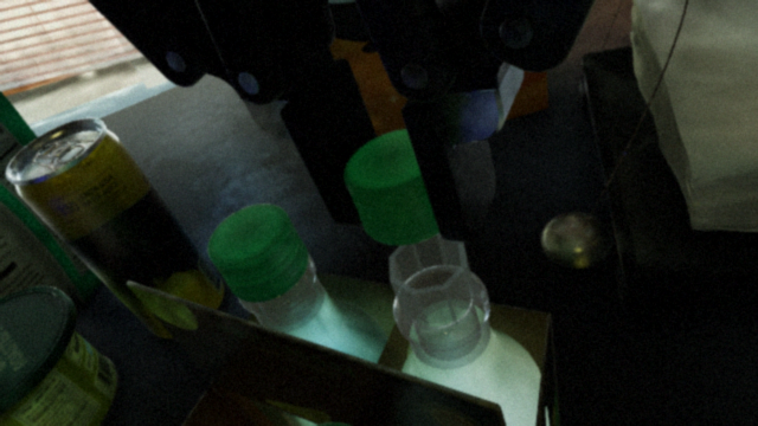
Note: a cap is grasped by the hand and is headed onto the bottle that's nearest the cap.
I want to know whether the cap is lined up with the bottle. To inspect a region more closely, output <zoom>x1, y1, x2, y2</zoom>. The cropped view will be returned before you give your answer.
<zoom>310, 120, 540, 350</zoom>
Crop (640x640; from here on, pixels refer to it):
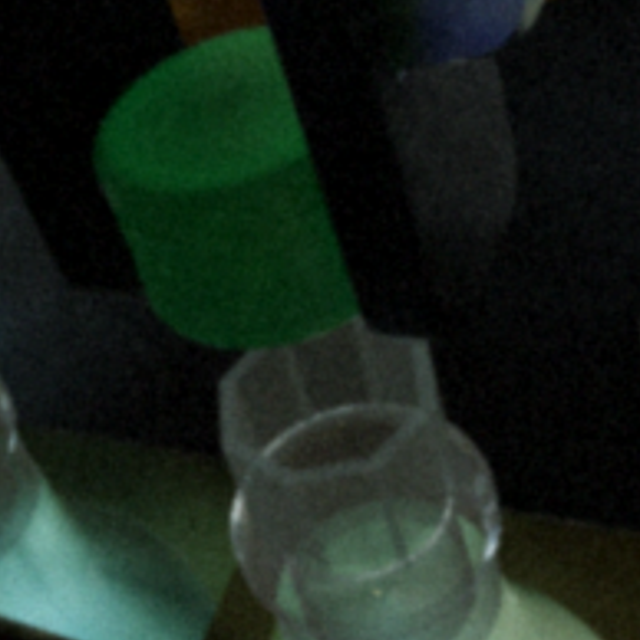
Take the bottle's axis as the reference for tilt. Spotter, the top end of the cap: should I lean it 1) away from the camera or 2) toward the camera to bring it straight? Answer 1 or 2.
2
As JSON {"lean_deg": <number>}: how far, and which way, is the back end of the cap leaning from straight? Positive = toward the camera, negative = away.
{"lean_deg": -3.2}
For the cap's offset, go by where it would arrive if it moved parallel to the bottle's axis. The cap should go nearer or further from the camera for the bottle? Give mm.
Nearer, 11.4 mm.
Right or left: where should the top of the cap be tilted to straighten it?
right
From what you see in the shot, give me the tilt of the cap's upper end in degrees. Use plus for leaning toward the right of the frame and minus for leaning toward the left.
-2.0°
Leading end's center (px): (286, 261)
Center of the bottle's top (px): (323, 392)
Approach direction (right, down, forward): [0.26, 0.71, 0.65]
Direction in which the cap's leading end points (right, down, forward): [0.31, 0.73, 0.61]
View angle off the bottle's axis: 42.6 deg
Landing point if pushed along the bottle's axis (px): (300, 304)
